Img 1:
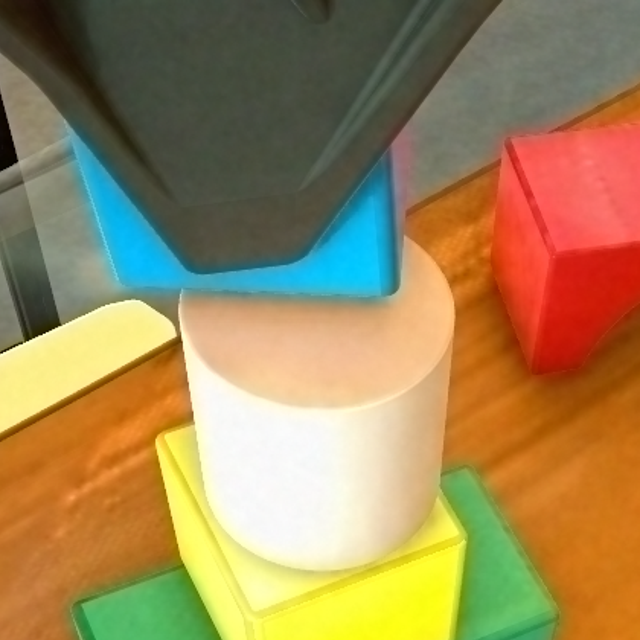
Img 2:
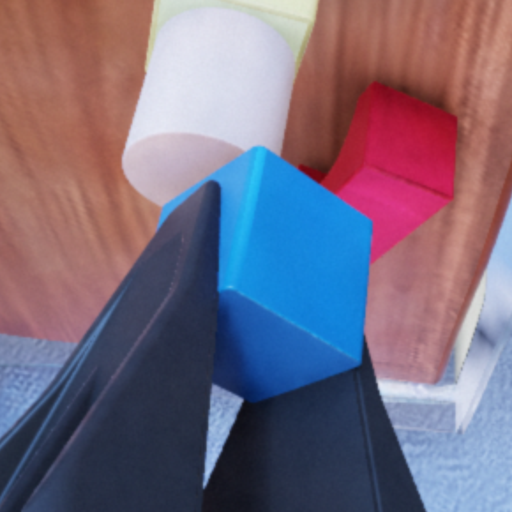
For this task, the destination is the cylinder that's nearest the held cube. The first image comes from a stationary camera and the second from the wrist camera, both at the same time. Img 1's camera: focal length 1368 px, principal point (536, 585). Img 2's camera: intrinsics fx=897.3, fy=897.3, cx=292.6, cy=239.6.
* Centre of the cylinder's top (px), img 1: (318, 304)
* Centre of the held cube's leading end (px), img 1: (271, 190)
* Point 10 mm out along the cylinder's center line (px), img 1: (316, 233)
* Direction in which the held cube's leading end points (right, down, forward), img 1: [-0.04, 0.49, 0.87]
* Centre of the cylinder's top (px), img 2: (197, 179)
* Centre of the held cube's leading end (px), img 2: (267, 214)
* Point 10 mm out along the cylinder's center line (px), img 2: (187, 225)
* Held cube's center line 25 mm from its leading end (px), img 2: (246, 331)
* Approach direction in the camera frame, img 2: [0.14, -0.85, 0.50]
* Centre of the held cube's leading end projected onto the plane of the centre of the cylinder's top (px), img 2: (269, 199)
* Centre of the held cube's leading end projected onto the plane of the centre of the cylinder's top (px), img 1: (272, 214)
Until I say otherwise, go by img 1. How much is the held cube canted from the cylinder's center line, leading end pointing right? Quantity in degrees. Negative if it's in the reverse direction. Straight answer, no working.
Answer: +4
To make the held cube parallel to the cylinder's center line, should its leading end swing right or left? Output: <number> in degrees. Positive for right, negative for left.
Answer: -4
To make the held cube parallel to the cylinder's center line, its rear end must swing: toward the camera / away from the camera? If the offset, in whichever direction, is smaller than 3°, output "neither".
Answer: neither
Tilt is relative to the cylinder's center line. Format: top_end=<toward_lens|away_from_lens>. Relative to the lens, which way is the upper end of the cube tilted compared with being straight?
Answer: top_end=toward_lens
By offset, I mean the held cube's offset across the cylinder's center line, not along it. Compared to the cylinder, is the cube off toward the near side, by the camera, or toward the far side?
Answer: Toward the far side, 13.2 mm.
